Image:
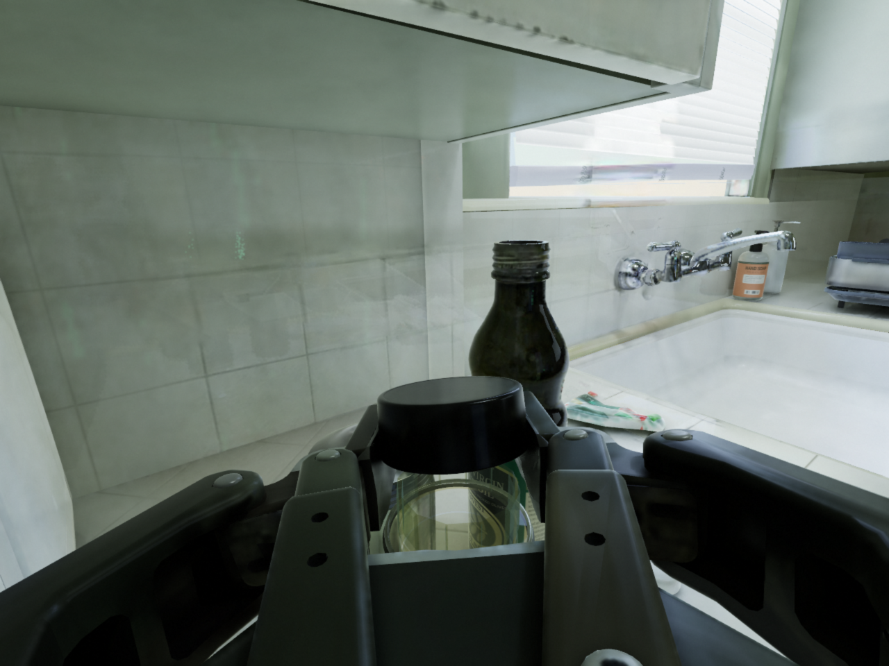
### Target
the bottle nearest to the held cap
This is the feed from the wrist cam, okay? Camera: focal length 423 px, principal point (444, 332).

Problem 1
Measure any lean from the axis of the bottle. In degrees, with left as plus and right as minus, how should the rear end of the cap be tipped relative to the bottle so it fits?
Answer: -4°
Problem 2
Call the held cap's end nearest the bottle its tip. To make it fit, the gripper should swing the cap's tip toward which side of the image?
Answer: Left
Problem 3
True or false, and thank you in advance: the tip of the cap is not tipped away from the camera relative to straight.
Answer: True
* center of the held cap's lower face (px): (454, 446)
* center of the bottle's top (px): (457, 483)
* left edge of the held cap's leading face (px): (380, 451)
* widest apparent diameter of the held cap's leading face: 150 px
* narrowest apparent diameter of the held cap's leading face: 49 px
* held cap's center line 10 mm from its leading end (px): (451, 410)
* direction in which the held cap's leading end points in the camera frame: [0.09, 0.99, 0.05]
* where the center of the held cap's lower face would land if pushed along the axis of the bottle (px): (455, 483)
